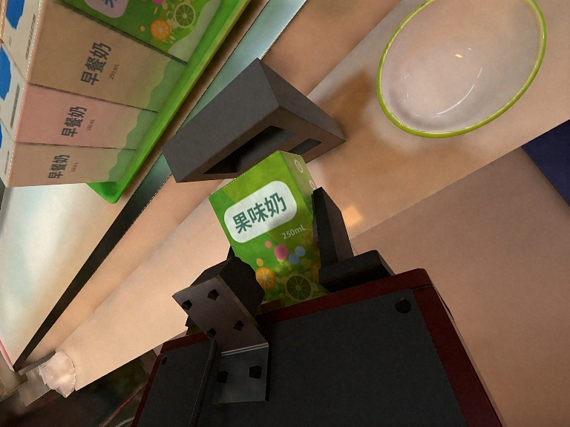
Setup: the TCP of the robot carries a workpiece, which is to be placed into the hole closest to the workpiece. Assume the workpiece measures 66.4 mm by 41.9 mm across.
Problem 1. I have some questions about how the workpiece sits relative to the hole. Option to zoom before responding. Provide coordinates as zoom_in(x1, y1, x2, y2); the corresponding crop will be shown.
zoom_in(60, 70, 350, 360)
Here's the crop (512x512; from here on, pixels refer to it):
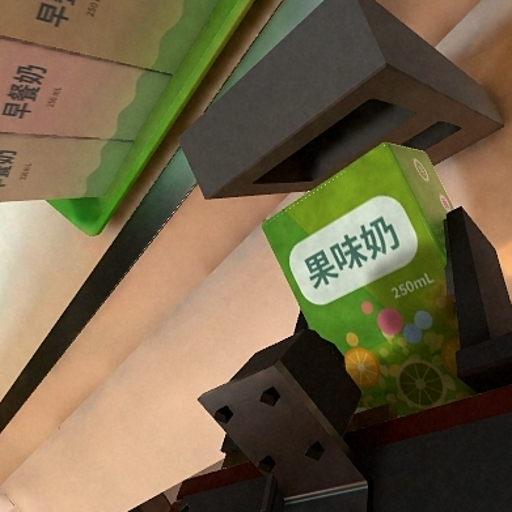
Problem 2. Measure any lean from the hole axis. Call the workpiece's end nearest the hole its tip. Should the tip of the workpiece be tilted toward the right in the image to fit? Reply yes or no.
yes
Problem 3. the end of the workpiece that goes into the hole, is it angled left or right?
left
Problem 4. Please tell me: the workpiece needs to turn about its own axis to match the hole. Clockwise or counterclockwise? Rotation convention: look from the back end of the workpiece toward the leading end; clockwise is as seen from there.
Counterclockwise
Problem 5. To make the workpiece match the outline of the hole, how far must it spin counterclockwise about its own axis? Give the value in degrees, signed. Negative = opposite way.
2.8
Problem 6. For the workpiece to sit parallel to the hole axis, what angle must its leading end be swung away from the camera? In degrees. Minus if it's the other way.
-1.9
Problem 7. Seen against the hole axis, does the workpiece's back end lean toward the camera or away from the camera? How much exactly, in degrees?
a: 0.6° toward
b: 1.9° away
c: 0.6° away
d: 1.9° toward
d
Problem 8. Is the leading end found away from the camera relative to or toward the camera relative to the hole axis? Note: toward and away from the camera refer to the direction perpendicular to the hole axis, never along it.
Toward
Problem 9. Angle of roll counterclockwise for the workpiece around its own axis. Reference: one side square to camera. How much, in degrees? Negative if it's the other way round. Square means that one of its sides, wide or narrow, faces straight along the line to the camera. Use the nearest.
27.7
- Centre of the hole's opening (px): (336, 148)
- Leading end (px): (344, 185)
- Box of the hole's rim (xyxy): [249, 96, 419, 184]
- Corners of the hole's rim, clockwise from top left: (249, 184), (372, 96), (419, 112), (312, 181)
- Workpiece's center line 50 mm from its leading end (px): (396, 292)
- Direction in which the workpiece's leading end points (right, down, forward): [-0.44, -0.90, 0.03]
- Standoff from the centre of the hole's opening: 17 mm
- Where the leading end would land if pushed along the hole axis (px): (327, 148)
